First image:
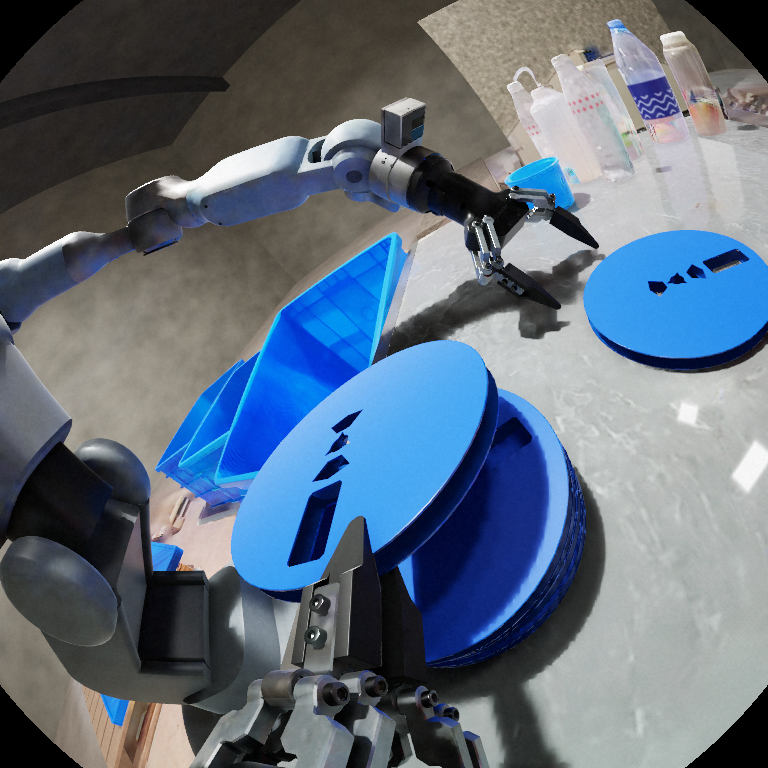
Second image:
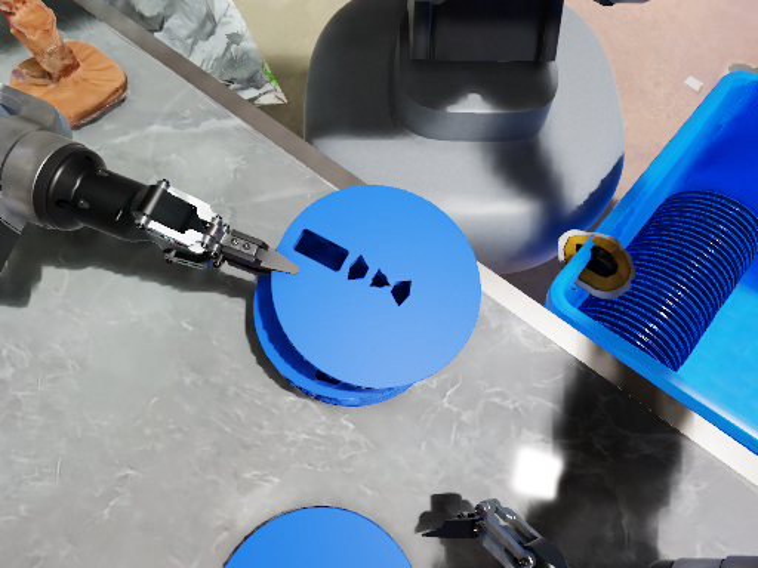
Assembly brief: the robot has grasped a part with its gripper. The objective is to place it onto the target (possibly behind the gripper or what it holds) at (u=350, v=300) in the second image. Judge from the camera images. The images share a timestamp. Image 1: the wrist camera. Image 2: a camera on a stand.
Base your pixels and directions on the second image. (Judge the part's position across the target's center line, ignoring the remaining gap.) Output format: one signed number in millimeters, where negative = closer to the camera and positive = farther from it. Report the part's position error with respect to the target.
3.0
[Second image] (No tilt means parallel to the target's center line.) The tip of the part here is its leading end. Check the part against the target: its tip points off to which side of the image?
Left
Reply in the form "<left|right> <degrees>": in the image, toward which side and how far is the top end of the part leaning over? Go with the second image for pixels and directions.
right 8
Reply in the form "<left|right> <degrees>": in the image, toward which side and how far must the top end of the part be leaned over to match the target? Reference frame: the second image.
left 8
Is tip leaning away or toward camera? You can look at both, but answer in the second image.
away
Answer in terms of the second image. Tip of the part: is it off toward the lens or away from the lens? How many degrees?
Away from the lens, 4°
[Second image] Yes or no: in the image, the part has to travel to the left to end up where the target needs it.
Yes
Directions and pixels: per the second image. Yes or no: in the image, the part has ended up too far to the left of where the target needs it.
No
